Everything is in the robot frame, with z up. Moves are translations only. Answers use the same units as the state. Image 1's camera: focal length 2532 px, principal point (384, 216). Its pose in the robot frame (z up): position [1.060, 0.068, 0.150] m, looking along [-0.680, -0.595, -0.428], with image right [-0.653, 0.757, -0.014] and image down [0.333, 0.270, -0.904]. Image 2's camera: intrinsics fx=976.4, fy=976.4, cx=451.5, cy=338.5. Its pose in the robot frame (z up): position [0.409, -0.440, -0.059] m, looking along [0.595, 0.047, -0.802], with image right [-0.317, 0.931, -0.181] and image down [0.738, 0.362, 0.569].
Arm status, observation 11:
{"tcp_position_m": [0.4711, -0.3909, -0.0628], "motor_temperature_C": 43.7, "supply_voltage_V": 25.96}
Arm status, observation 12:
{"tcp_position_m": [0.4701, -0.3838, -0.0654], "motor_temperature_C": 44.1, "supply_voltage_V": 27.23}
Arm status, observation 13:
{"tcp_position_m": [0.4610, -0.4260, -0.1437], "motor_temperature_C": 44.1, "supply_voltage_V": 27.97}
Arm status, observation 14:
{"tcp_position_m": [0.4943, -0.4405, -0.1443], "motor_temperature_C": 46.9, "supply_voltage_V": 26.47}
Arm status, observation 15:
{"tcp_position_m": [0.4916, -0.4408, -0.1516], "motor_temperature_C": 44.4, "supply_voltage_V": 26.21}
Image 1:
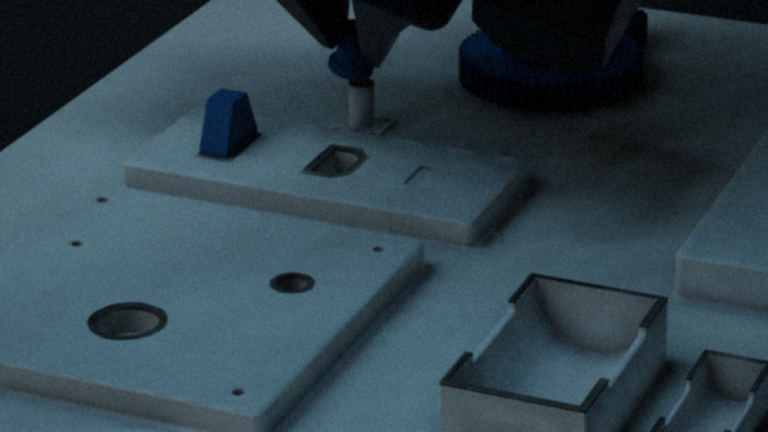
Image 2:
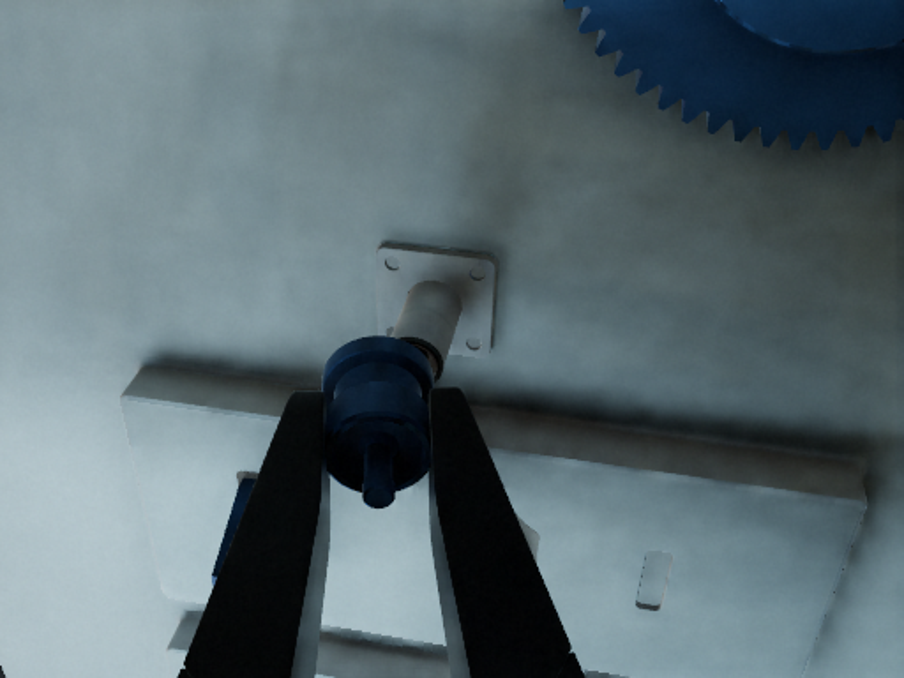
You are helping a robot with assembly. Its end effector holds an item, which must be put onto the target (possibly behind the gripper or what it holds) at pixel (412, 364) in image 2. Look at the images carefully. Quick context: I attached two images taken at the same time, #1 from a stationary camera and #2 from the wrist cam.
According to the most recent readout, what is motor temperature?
44.4 C

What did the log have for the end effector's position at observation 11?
[0.4711, -0.3909, -0.0628]

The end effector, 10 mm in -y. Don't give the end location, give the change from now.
[0.0000, -0.0100, 0.0000]

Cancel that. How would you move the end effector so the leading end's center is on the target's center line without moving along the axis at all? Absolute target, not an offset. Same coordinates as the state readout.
[0.4902, -0.4372, -0.1516]
